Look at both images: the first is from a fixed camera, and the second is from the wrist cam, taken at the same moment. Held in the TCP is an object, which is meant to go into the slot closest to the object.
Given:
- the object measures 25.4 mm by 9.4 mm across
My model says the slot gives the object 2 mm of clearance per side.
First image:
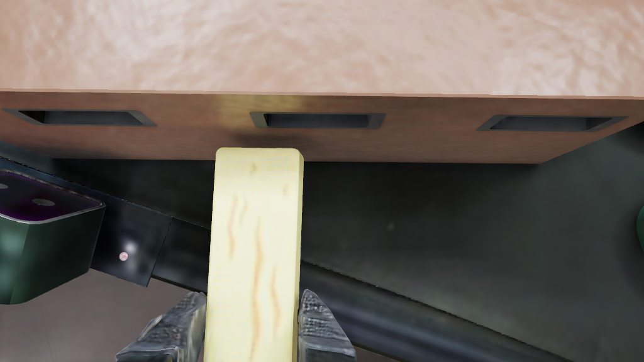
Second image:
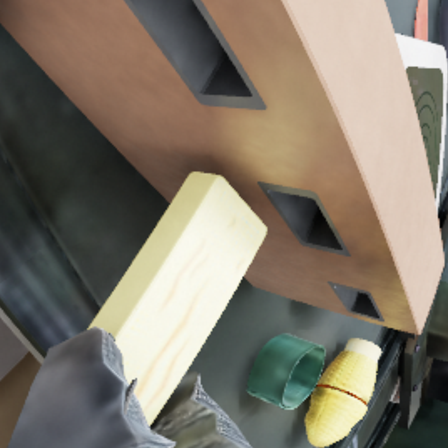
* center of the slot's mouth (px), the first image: (317, 120)
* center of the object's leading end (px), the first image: (260, 150)
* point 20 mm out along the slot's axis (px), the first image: (316, 191)
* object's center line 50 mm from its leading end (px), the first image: (252, 319)
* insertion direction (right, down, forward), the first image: [0.01, -0.99, 0.15]
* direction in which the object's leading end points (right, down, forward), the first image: [0.03, -0.99, 0.13]
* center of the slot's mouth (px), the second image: (307, 222)
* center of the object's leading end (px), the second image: (232, 200)
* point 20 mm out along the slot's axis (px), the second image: (275, 290)
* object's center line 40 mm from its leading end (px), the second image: (145, 341)
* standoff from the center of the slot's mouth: 5.8 mm
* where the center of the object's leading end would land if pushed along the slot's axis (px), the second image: (242, 180)
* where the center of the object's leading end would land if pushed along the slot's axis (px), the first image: (261, 131)
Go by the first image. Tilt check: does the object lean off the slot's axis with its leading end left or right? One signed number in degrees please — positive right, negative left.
1
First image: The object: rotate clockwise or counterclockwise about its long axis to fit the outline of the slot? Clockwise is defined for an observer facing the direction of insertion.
clockwise
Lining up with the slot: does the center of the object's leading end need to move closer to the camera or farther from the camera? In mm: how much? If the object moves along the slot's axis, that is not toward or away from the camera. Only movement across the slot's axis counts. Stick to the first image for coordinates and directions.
closer, 13.6 mm
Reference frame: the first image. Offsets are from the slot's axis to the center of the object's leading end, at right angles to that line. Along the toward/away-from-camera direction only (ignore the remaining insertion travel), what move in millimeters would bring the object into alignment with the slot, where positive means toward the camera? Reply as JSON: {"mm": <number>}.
{"mm": 13.6}
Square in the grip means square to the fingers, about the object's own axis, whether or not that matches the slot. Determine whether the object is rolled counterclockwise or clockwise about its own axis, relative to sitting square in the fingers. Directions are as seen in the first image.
counterclockwise
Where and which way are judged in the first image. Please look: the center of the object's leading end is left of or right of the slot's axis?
left
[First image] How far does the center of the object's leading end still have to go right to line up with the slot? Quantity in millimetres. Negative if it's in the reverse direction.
16.3
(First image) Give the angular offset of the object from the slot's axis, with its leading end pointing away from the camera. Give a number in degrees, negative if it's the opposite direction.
-1
